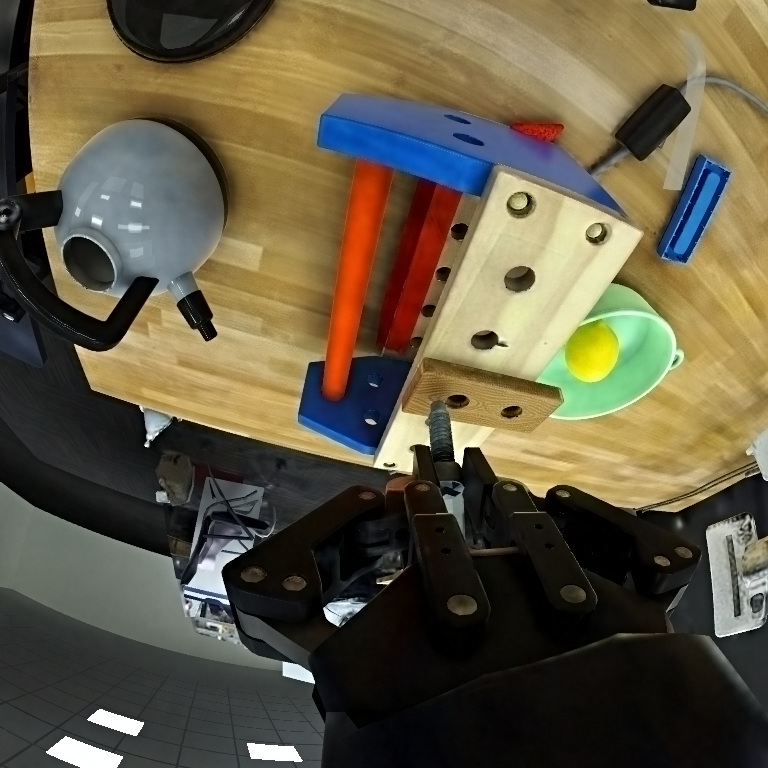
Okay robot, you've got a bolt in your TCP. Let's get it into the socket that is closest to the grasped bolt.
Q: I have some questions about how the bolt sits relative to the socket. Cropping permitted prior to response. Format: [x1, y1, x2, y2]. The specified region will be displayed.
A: [360, 350, 500, 490]
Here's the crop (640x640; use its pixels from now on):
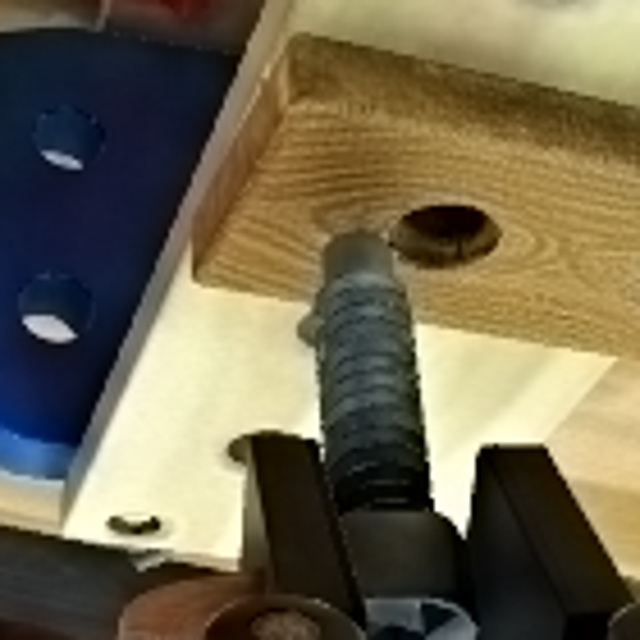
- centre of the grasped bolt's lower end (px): [356, 253]
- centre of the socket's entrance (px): [443, 237]
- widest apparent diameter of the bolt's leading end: 72 px
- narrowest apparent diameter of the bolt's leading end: 49 px
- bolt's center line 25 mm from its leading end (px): [372, 423]
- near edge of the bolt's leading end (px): [353, 228]
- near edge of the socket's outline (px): [442, 206]
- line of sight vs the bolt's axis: 47 degrees
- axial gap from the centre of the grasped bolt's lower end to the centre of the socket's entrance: 0.63 cm
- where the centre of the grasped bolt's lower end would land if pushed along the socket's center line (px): [354, 208]
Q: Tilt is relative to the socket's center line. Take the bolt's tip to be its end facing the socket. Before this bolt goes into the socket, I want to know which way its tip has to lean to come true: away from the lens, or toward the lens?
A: Toward the lens
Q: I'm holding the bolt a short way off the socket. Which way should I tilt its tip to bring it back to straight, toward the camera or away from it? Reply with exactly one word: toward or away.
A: toward
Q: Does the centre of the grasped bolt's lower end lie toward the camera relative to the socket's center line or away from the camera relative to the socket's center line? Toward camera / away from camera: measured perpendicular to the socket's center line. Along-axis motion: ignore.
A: toward
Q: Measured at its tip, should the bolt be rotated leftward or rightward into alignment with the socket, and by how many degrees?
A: Rightward, 3°
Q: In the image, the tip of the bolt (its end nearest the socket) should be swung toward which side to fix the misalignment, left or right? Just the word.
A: right
